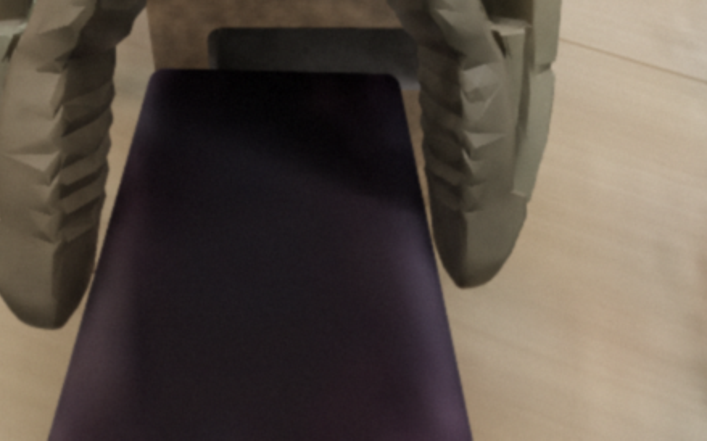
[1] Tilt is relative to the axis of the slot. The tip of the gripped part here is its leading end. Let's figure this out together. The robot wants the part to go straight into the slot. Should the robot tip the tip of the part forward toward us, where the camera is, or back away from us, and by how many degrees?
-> Forward toward us, 6 degrees.
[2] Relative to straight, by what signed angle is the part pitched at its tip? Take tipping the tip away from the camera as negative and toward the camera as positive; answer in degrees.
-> -6°
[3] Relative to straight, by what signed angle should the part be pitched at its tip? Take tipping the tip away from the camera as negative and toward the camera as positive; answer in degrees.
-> +6°
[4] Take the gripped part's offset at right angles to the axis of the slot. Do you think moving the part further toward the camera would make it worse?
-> No
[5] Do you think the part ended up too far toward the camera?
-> No
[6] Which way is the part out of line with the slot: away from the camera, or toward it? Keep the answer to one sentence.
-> It is out of line away from the camera.
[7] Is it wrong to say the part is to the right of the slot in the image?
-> Yes
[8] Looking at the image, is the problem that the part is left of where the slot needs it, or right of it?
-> It's left of it.
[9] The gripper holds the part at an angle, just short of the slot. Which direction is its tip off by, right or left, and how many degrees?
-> Right, 3 degrees
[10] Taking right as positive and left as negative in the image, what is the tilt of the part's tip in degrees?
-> 3°
